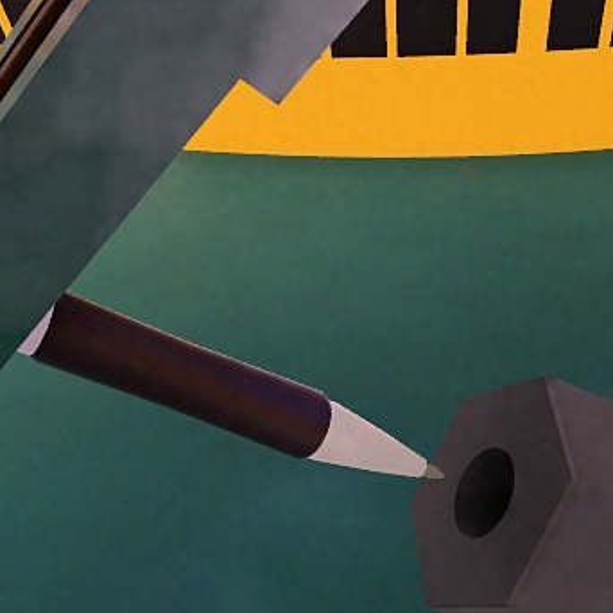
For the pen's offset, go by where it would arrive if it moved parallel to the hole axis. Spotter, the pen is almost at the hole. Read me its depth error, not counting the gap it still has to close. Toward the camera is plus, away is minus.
-7 mm

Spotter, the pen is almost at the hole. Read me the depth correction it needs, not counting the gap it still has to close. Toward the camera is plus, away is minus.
+7 mm
